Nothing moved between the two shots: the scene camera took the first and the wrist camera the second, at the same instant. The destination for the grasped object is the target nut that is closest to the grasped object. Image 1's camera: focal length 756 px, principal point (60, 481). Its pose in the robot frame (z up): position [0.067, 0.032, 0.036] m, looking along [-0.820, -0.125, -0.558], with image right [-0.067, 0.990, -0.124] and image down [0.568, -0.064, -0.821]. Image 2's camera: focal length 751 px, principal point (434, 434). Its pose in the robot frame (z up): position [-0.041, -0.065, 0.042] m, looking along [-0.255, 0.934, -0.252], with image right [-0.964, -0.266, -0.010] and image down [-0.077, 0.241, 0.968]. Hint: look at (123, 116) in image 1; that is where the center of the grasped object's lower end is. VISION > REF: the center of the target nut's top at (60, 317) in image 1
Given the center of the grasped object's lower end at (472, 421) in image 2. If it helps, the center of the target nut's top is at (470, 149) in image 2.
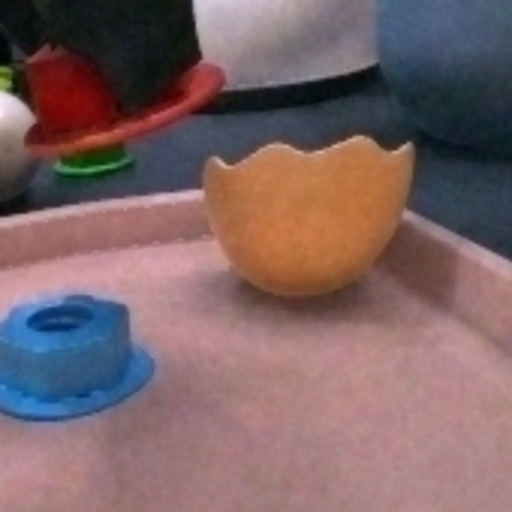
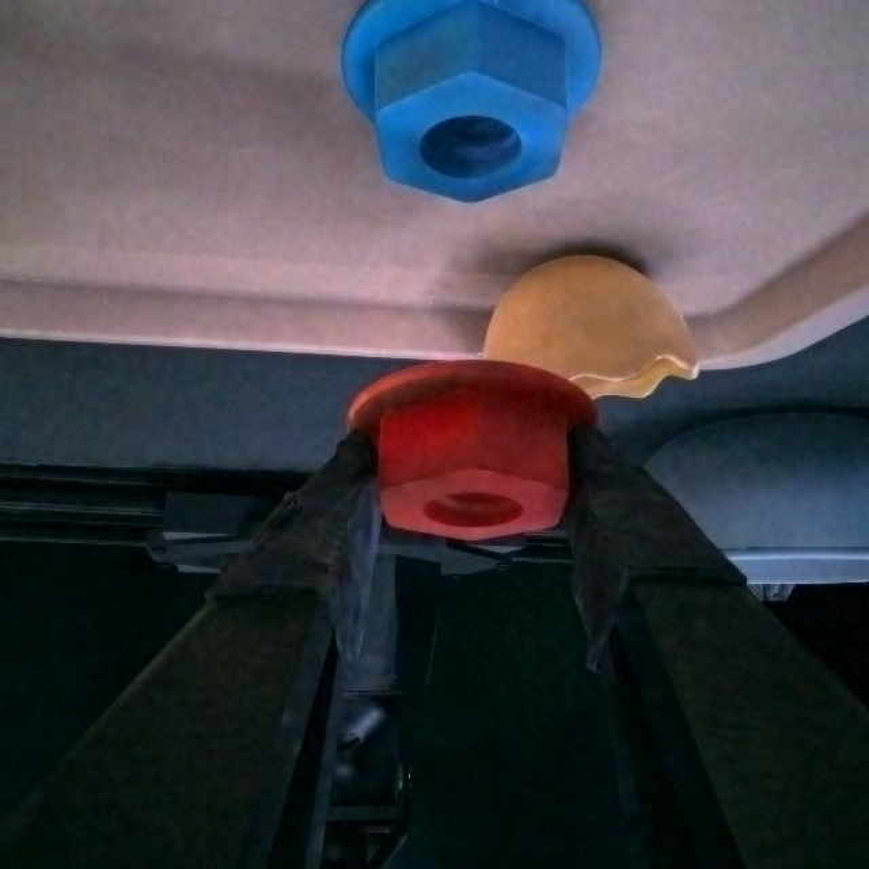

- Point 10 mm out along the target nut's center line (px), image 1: (53, 265)
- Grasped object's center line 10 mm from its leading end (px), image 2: (472, 488)
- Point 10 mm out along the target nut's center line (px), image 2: (470, 218)
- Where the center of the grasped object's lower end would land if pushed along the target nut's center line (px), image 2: (471, 212)
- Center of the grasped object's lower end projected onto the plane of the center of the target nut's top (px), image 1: (136, 301)

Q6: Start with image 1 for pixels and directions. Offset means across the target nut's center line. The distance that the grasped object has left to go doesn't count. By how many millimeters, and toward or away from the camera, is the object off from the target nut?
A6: 4.0 mm away from the camera.

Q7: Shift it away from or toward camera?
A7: Toward

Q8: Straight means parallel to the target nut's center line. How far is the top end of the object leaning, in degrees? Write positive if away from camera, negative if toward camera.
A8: -3°

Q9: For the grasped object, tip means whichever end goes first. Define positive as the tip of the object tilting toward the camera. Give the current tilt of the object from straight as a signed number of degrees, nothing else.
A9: -3

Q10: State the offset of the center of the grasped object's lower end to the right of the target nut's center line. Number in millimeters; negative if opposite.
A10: 14.7

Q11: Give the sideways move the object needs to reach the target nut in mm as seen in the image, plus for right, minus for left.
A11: -14.7 mm

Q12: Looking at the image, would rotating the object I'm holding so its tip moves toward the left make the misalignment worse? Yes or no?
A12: No

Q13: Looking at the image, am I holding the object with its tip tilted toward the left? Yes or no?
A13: No

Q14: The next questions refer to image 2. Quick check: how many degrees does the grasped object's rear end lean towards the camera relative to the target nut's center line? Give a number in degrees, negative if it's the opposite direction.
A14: 11

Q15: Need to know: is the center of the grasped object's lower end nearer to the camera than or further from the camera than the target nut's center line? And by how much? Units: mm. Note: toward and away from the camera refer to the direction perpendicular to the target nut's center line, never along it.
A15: 15.2 mm further

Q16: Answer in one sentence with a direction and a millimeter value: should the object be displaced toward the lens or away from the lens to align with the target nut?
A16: It should be displaced 15.2 mm toward the lens.
